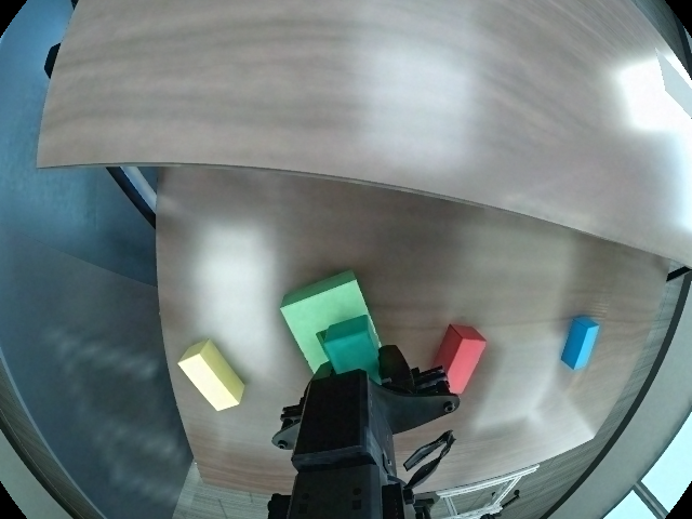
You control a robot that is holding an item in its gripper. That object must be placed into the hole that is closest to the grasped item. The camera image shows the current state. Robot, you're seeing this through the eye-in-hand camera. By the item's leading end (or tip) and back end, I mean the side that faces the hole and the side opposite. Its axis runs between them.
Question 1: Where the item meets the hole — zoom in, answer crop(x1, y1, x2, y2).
crop(250, 250, 450, 450)
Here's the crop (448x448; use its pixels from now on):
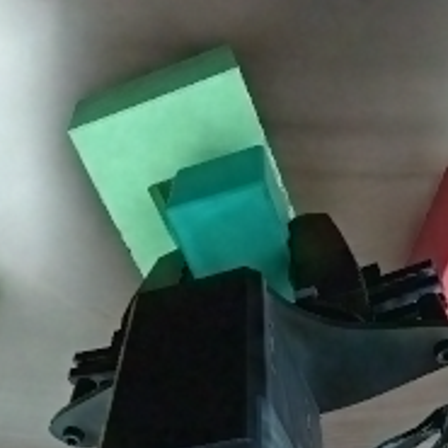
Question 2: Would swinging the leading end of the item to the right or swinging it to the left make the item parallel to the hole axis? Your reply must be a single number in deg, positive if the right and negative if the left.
-7
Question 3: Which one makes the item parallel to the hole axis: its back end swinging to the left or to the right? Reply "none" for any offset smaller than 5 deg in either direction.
Right
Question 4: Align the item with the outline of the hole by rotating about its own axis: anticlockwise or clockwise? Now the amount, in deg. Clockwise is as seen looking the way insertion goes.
Anticlockwise, 1 deg
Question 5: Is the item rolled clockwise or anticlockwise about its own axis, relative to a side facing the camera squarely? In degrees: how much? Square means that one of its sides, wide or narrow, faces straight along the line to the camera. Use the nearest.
Anticlockwise, 20 deg
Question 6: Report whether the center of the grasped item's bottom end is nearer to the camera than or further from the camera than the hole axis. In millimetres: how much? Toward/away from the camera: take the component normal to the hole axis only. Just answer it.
Nearer, 10.9 mm
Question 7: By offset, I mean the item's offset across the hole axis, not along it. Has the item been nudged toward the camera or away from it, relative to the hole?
Toward it
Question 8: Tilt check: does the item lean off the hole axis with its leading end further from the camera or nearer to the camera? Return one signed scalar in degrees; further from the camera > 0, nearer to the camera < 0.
6
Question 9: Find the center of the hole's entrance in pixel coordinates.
[219, 241]
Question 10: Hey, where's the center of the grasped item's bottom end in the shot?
[250, 236]
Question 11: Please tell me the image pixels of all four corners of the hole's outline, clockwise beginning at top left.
[145, 187], [229, 156], [285, 288], [210, 314]
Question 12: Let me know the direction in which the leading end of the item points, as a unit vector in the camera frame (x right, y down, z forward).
[0.06, -0.17, 0.98]
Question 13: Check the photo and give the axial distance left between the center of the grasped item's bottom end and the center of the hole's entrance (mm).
16.6 mm
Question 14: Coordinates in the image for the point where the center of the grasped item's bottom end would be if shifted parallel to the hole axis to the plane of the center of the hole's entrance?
[243, 210]
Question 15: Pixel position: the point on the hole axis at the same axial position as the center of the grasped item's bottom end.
[224, 268]
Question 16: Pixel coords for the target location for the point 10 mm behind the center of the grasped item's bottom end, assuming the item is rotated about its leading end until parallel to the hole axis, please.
[254, 253]
